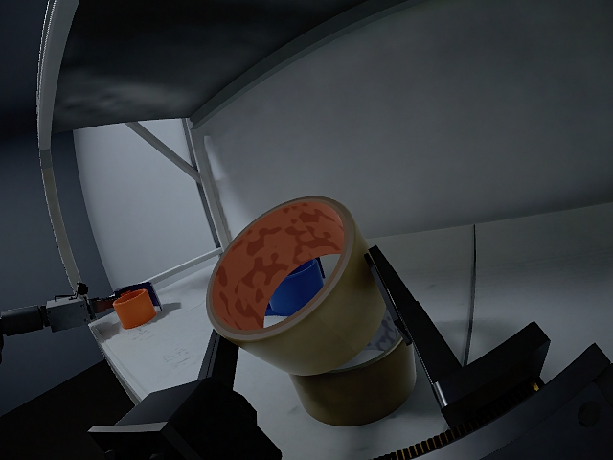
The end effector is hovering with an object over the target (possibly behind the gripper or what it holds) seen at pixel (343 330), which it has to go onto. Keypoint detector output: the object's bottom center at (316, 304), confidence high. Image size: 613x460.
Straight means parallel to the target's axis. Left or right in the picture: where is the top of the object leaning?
Left
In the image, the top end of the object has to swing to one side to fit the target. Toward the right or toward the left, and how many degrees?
Toward the right, 16.8°
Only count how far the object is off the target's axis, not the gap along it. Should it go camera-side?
No.
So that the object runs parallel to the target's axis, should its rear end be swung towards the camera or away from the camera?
Away
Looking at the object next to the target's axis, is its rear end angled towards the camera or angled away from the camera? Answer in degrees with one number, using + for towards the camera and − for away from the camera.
27.7
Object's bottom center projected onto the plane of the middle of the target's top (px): (326, 338)
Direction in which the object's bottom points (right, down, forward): [0.49, 0.66, 0.57]
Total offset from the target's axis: 12.0 mm
